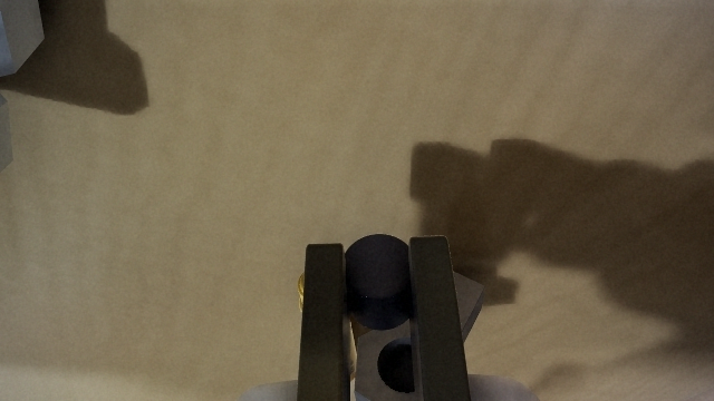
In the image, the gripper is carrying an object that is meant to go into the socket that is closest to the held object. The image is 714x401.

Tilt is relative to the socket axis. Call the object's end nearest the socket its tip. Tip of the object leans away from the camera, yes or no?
Yes
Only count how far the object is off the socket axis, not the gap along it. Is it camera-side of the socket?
Yes.
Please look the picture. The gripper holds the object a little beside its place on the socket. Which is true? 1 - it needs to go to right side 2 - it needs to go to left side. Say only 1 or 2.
1
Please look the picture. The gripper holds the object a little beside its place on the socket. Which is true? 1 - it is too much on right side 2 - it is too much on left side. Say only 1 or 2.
2
